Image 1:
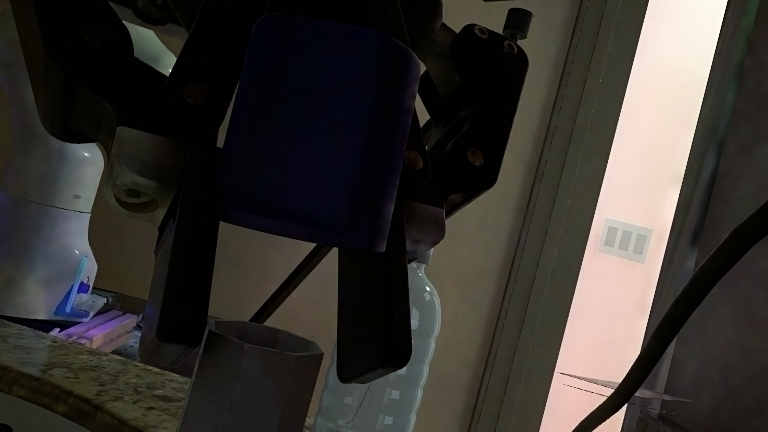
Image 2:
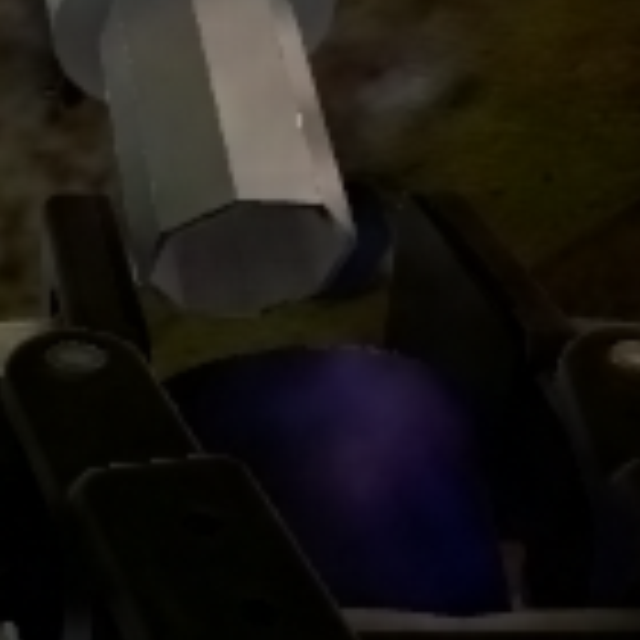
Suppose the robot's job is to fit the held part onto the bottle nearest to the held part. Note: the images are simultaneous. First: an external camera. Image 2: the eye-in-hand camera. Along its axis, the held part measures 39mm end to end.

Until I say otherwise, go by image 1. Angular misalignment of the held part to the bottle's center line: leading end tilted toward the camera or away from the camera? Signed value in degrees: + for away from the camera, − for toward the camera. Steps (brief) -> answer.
Leading end at (297, 233)
30 mm back along its center line: (330, 85)
If it were straight, that would be at (338, 89)
The difference has a component of 1.7 px toward the camera
At about 1.24 px/mm, that's 1.7 / 1.24 = 1.4 mm
Its tail end leans asin(1.4 / 30) = 3° that way, so its leading end points away from the camera
Answer: +3
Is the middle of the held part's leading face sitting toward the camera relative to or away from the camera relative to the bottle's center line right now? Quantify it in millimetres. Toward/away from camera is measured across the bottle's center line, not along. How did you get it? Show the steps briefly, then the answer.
Image 1: leading end at (297, 233), bottle at (266, 336)
Image 2: leading end at (288, 430), bottle at (247, 261)
Let g be the gap along the axis, d the offset away from image 1's camera, and s the offset to the right in image 1
s ≈ 0.4 mm
In image 1 it looks 20.4 mm out along the axis: 0.98 g + 0.19 d = 20.4
In image 2 it looks 17.5 mm out along the axis: 0.84 g - 0.45 d + 0.31 s = 17.5
Solving: g = 20.8 mm, d = 0.2 mm
Answer: away, 0.2 mm
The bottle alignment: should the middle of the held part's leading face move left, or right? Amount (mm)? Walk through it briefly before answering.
Leading end at (297, 233), bottle at (266, 336)
Gap along the axis ≈ 20.8 mm
Pushed straight on, it lands at (268, 336)
Its miss has a component of 2.0 px right
Scale that way ≈ 5.18 px/mm
Offset = 2.0 / 5.18 = 0.4 mm
Answer: left, 0.4 mm
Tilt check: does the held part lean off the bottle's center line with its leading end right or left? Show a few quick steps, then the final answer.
Leading end at (297, 233)
30 mm back along its center line: (330, 85)
If it were straight, that would be at (338, 89)
The difference has a component of 8.7 px left
At about 5.08 px/mm, that's 8.7 / 5.08 = 1.7 mm
Its tail end leans asin(1.7 / 30) = 3° that way, so its leading end points right
Answer: right
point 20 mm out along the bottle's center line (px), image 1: (294, 237)
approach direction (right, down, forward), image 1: [-0.27, 0.96, -0.06]
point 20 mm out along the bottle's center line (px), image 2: (283, 423)
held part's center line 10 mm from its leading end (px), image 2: (301, 523)
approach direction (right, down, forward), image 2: [-0.06, -0.79, 0.61]
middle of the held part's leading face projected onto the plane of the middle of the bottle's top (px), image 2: (250, 261)
